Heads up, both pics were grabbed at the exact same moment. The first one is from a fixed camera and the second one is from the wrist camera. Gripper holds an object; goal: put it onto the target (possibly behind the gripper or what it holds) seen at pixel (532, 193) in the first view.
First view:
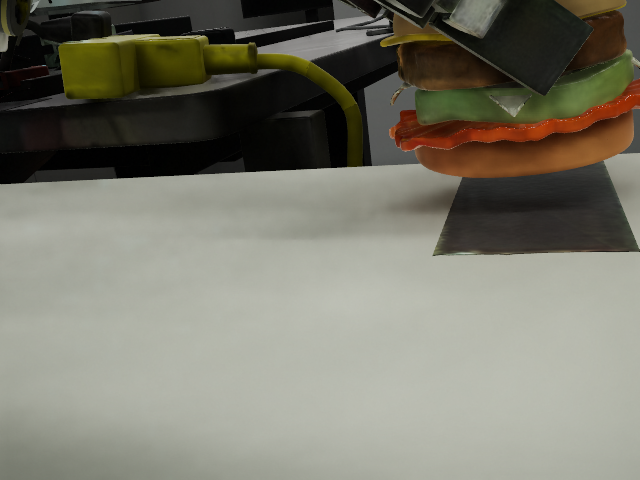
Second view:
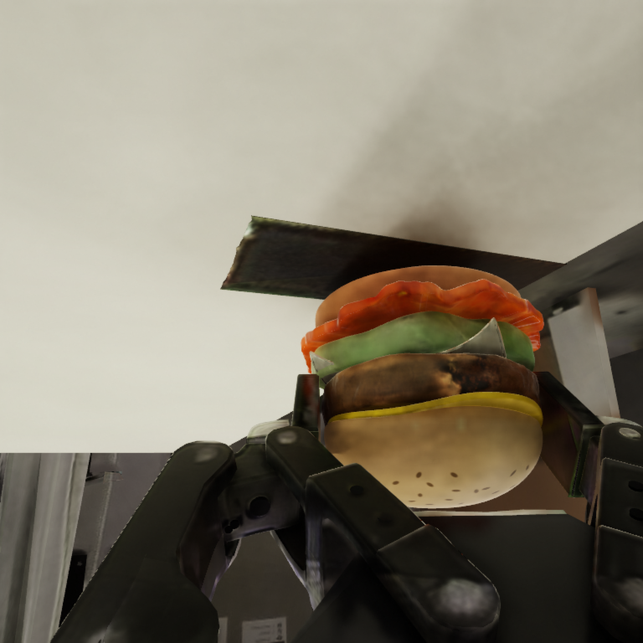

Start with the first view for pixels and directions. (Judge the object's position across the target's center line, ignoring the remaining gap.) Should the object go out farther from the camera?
No
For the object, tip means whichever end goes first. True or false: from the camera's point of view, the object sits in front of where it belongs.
False
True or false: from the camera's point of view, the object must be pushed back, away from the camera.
False
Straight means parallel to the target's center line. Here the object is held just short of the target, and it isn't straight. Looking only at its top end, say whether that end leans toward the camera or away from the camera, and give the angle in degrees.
Toward the camera, 2°
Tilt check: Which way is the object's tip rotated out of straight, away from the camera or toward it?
The tip is rotated 2° away from the camera.
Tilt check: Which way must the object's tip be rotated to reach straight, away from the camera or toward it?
The tip must be rotated 2° toward the camera.
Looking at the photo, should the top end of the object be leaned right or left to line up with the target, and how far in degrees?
Right, 2°
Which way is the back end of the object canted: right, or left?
It's canted left.
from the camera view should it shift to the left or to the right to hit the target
to the right
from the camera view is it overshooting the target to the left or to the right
to the left
